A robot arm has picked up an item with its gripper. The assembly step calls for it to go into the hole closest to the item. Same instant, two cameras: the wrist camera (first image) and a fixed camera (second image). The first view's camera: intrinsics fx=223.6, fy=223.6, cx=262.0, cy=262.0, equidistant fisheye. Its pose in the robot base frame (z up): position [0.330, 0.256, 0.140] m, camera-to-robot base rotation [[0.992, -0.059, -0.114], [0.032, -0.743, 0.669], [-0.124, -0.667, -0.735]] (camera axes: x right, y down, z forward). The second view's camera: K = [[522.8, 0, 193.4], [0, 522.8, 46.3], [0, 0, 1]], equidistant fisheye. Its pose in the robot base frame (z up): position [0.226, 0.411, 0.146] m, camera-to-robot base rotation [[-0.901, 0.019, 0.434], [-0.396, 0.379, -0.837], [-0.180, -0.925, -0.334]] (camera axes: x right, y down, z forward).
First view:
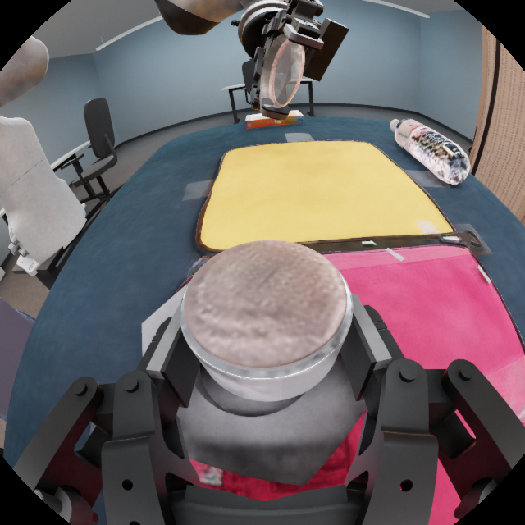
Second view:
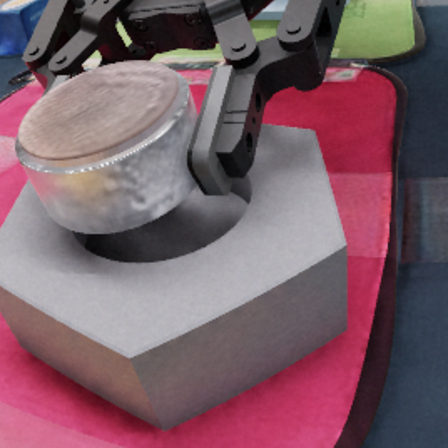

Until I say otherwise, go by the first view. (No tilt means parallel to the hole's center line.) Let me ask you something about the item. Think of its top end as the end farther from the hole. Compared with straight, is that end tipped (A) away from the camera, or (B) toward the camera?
A
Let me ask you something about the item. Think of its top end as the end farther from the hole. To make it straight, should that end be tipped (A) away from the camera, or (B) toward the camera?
B
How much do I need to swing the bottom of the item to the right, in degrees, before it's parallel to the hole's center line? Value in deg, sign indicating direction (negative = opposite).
5
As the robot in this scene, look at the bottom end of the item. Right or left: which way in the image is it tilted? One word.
left
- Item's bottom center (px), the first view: [268, 333]
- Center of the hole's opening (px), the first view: [251, 348]
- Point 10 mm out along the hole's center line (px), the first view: [247, 340]
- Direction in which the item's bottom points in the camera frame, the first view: [0.07, 0.75, 0.65]
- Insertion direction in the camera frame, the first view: [0.12, 0.67, 0.73]
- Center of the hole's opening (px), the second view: [159, 199]
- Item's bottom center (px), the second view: [125, 172]
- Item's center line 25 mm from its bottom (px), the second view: [98, 111]
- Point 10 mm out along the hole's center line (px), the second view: [152, 175]
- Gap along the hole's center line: 1.17 cm
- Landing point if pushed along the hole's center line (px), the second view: [133, 199]
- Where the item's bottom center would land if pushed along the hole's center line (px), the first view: [271, 343]
